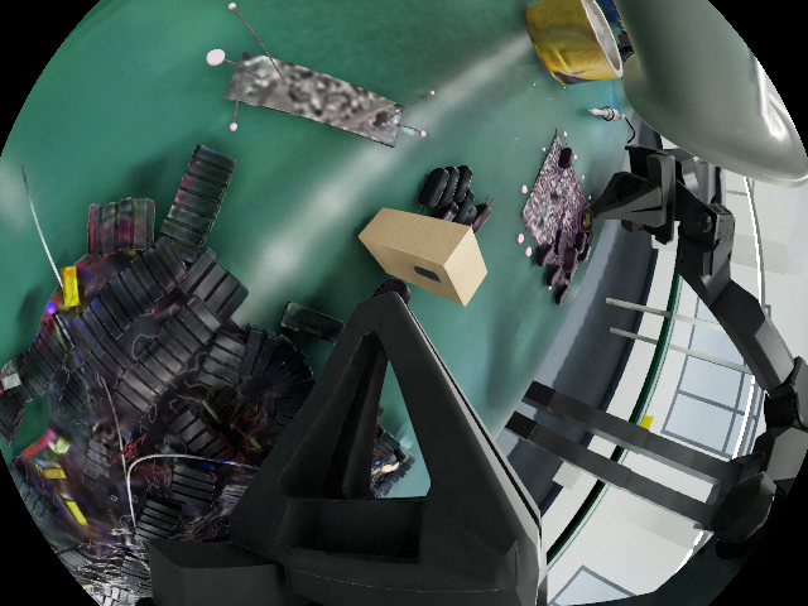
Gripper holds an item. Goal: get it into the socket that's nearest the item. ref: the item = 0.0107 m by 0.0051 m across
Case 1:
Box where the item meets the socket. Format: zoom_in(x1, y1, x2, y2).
zoom_in(350, 210, 480, 340)
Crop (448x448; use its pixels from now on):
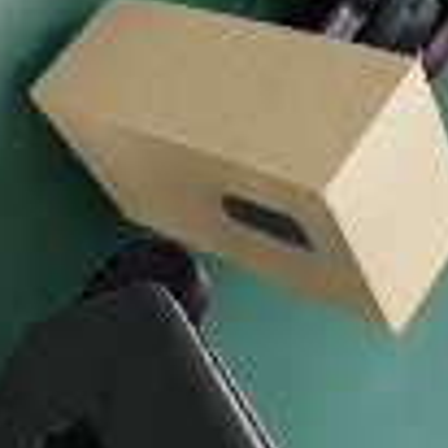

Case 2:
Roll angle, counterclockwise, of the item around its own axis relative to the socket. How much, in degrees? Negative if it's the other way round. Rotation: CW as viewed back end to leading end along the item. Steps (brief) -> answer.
Across its leading end, its midline runs from (150, 236) to (212, 267)
Matched to the socket, that would run from (152, 239) to (210, 264)
So it's rolled about 8° clockwise
Answer: -8

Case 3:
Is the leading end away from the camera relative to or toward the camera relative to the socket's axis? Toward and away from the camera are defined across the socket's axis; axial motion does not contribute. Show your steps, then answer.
Leading end at (180, 251), socket at (262, 219)
Gap along the axis ≈ 8.6 mm
Pushed straight in, it lands at (231, 184)
Its miss has a component of 9.2 px toward the camera
Scale that way ≈ 3.38 px/mm
Offset = 9.2 / 3.38 = 2.7 mm
Answer: Toward

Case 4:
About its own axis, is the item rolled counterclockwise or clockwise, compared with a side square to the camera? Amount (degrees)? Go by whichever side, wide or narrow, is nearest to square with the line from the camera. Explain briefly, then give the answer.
Across its leading end, its midline runs from (150, 236) to (212, 267)
Square to the camera, that would run from (147, 227) to (213, 276)
So it's rolled about 34° counterclockwise
Answer: Counterclockwise, 34 degrees
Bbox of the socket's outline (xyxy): [211, 187, 315, 253]
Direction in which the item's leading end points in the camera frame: [0.58, -0.79, 0.21]
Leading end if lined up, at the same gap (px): (214, 285)
